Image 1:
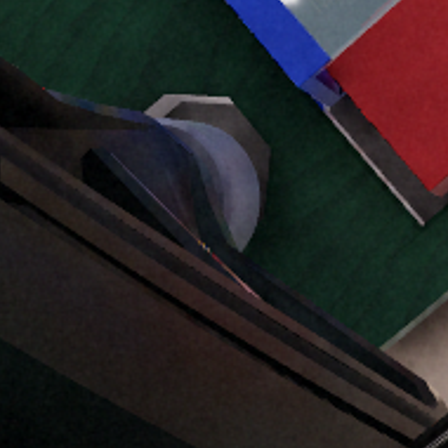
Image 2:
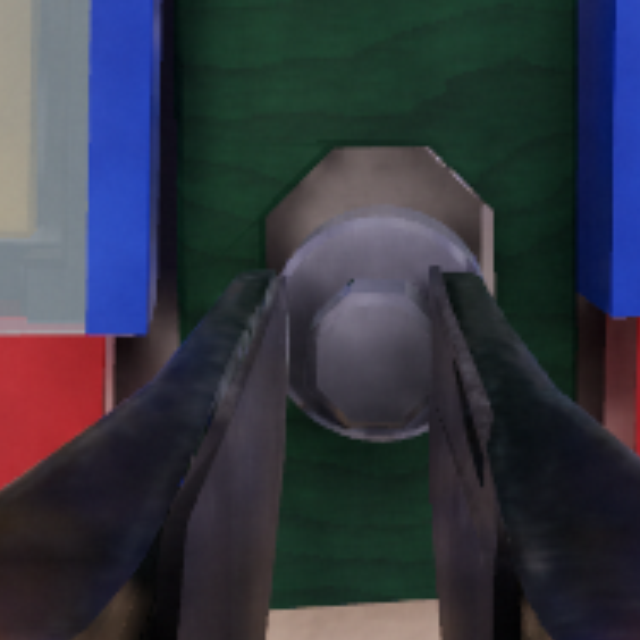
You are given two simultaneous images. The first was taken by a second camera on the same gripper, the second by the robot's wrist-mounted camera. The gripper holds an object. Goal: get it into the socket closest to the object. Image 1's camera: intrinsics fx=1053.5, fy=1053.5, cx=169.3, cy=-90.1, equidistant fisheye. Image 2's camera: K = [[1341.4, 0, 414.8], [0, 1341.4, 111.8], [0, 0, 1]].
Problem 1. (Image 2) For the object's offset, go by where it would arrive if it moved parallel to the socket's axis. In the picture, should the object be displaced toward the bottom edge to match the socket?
No
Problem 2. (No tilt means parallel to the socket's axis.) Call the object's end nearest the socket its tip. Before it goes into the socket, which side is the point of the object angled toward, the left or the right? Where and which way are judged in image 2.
It's angled toward the right.
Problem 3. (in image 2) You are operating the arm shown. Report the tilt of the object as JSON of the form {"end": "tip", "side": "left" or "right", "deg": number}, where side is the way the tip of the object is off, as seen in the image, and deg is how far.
{"end": "tip", "side": "right", "deg": 8.3}
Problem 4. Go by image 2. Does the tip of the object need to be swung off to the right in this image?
No.
